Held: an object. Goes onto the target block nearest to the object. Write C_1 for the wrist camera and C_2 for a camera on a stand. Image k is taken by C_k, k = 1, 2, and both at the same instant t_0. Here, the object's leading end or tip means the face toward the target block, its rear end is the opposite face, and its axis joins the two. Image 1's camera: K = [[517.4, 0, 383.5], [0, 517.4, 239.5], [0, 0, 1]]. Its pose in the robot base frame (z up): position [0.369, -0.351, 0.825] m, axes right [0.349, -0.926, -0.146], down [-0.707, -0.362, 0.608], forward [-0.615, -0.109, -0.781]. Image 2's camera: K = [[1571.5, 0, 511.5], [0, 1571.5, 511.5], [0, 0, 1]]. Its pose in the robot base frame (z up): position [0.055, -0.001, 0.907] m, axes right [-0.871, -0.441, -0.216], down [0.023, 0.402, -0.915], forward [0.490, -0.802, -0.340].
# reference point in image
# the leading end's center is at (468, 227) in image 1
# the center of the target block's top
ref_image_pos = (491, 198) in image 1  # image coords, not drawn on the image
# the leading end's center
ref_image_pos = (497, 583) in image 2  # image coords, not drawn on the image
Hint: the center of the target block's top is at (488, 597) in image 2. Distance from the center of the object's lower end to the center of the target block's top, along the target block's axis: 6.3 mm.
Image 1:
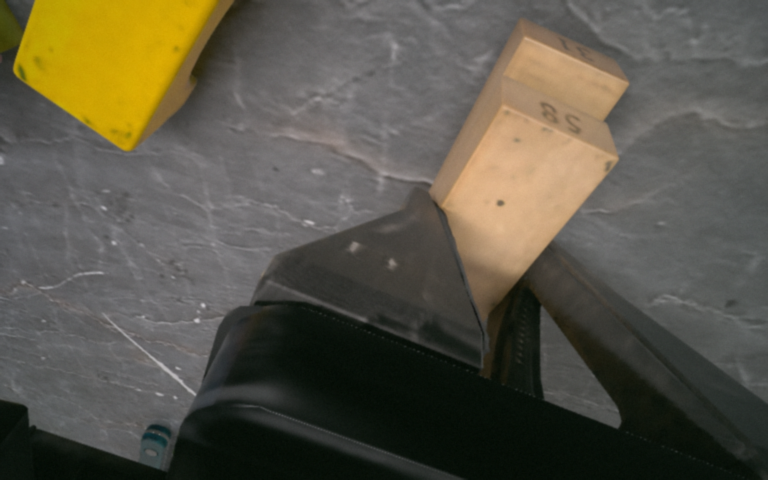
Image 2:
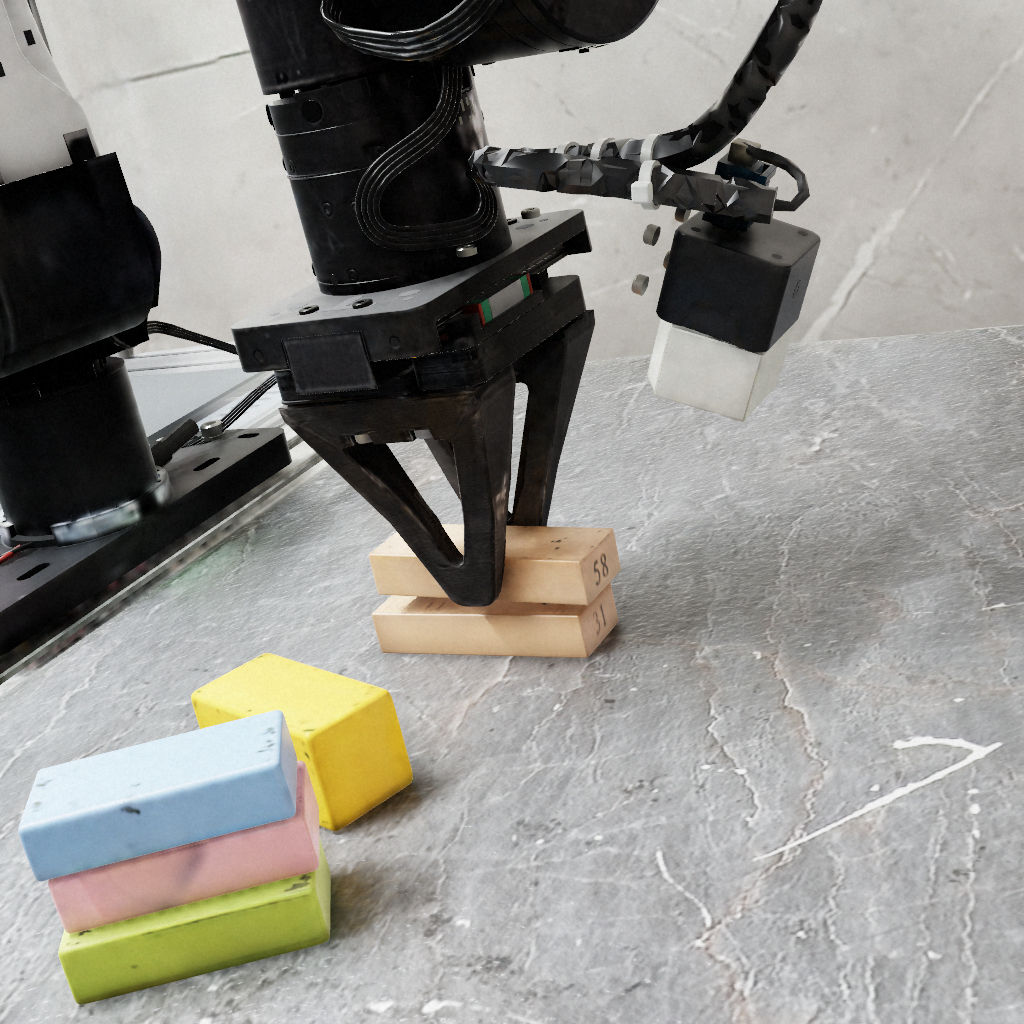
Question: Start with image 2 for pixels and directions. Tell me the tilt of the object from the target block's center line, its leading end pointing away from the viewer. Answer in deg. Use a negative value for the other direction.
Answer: 1
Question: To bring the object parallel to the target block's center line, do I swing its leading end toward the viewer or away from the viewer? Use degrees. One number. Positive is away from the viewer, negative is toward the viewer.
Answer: -1
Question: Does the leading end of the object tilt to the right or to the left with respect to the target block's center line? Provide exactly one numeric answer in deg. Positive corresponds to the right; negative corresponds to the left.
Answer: -2
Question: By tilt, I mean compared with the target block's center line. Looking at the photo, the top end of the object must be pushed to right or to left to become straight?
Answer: left
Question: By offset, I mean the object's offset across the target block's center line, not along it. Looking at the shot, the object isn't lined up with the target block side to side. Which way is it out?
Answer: Right
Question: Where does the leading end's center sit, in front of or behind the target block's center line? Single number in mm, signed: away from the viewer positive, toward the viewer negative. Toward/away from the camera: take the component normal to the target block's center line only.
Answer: -6
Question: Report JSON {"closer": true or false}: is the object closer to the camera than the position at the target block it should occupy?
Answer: {"closer": true}
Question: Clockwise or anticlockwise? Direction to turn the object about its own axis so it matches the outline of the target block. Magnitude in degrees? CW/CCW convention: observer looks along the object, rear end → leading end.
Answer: 1° anticlockwise
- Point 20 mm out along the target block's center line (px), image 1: (492, 248)
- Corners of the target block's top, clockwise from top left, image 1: (523, 32), (634, 82), (468, 310), (389, 280)
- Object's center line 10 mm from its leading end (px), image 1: (467, 254)
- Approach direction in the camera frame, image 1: [0.15, -0.61, 0.78]
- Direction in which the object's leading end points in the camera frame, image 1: [0.16, -0.63, 0.76]
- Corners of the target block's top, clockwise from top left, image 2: (368, 614), (407, 579), (612, 579), (578, 616)
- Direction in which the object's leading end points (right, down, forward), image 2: [0.19, 0.92, 0.36]
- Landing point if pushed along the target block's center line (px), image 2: (502, 601)
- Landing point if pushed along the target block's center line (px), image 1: (469, 213)
